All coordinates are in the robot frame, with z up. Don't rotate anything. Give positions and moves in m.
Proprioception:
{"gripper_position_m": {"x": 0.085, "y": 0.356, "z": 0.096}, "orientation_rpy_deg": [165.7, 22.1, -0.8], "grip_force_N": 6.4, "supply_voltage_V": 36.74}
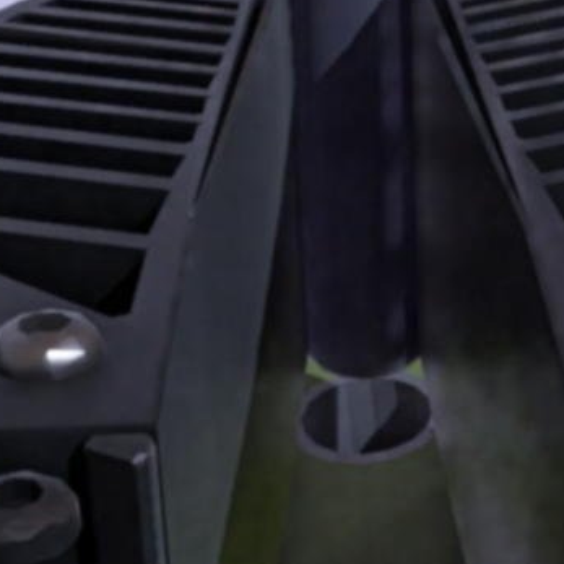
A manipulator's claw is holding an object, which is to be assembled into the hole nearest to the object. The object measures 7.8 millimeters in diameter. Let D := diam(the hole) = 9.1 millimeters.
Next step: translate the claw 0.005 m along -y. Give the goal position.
{"x": 0.085, "y": 0.351, "z": 0.096}
